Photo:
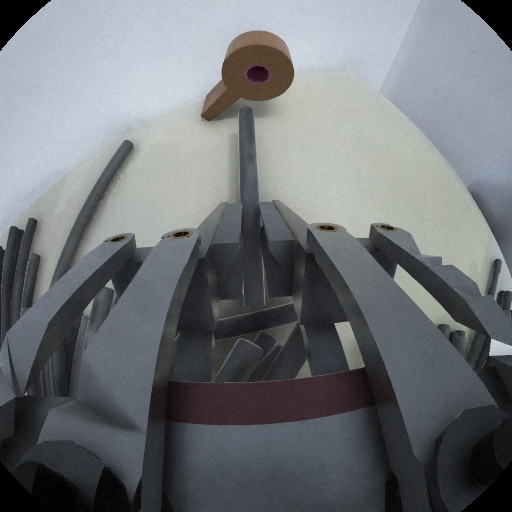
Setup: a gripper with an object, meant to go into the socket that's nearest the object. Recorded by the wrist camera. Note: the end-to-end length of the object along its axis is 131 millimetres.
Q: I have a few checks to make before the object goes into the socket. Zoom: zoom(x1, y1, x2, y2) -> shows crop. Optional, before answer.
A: zoom(190, 50, 290, 150)
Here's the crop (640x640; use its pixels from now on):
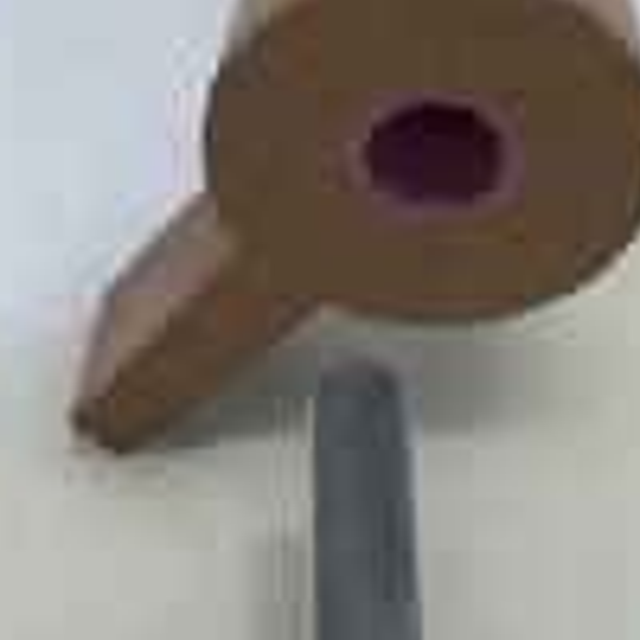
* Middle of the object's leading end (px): (357, 385)
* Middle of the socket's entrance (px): (434, 158)
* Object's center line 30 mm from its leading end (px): (366, 585)
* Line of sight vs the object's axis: 44°
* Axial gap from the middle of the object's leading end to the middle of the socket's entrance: 19.8 mm
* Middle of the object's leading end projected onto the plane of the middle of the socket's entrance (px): (364, 292)
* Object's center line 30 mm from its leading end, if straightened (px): (346, 564)
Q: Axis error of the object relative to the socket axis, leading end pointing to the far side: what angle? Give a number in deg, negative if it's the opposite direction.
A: -6
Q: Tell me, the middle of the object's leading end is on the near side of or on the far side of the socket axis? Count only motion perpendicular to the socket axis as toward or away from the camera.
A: Far side
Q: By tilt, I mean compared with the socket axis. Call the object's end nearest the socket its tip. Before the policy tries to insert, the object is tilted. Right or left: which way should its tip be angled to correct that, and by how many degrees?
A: Right, 4 degrees
